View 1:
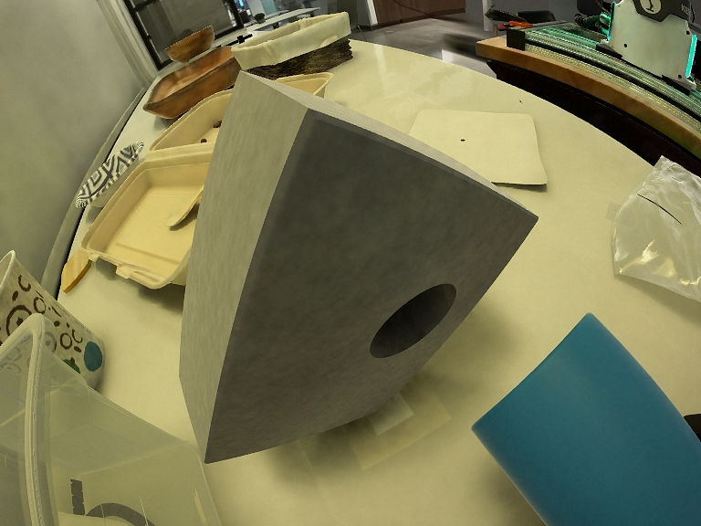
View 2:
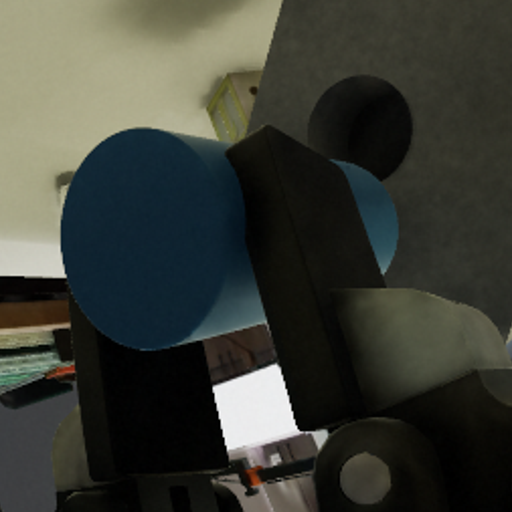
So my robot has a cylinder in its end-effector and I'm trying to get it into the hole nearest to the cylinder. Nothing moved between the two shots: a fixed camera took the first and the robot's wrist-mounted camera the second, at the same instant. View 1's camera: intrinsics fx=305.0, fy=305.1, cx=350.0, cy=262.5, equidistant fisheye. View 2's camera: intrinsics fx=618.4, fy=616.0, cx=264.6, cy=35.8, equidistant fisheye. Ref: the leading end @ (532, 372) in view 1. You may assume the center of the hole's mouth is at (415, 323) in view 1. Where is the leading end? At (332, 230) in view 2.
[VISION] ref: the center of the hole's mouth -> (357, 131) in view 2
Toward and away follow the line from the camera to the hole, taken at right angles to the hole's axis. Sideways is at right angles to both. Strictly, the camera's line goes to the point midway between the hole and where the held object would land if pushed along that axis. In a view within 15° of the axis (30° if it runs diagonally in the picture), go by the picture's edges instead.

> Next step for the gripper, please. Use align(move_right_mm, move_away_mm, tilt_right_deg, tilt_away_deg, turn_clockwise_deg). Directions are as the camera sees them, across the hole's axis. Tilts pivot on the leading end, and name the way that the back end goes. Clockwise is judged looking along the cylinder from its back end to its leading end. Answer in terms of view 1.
align(-12.2, 23.9, 0, 2, 0)
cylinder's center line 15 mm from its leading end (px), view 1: (584, 432)
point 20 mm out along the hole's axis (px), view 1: (460, 378)
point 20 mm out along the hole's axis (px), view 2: (323, 119)
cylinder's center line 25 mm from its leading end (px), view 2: (270, 234)
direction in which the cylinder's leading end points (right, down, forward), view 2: [0.52, 0.24, 0.82]
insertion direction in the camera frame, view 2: [0.53, 0.27, 0.80]
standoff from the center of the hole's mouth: 31.2 mm
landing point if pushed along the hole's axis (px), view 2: (387, 228)
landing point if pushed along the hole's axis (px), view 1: (426, 259)
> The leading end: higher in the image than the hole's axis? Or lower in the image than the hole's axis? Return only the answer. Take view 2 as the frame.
lower
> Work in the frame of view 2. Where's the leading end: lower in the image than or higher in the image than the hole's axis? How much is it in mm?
23.6 mm lower
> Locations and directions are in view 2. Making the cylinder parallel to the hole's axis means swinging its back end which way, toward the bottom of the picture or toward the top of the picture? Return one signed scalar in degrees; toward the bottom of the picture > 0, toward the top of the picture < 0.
-1
